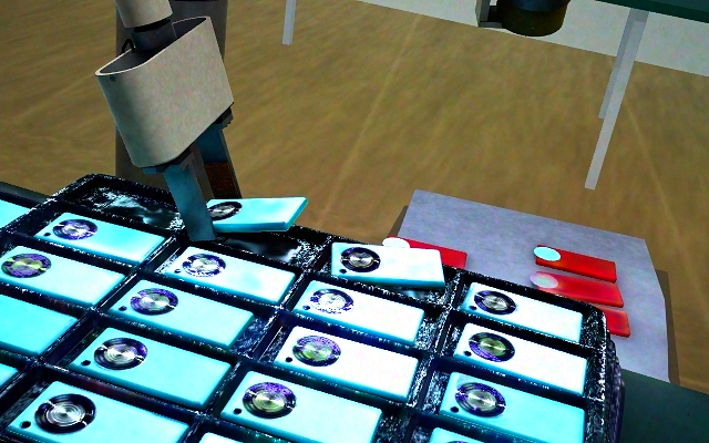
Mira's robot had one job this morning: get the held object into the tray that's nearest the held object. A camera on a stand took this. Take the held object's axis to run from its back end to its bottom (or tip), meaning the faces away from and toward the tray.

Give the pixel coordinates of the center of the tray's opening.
(257, 234)
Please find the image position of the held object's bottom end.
(247, 217)
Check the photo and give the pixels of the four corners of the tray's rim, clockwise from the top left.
(180, 232), (212, 203), (329, 235), (306, 267)
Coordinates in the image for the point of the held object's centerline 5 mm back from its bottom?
(246, 212)
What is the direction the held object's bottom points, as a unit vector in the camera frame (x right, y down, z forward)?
[0.19, 0.87, 0.46]
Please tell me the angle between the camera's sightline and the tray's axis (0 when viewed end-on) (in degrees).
60
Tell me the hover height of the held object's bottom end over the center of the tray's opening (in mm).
20.1
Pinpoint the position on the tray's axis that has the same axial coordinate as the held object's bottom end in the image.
(258, 215)
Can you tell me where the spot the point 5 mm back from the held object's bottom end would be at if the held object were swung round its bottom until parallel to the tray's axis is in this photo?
(248, 212)
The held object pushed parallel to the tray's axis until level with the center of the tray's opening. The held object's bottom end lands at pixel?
(246, 235)
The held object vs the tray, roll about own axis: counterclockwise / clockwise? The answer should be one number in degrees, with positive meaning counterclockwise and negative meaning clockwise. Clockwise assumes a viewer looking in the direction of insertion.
-1
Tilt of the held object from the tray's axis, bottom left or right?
Right
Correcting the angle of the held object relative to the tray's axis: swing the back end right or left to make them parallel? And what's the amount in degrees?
18° right
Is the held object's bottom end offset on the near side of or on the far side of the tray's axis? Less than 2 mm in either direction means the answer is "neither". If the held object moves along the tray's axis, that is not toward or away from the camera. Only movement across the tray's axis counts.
Near side
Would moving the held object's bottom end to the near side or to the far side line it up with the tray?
Far side
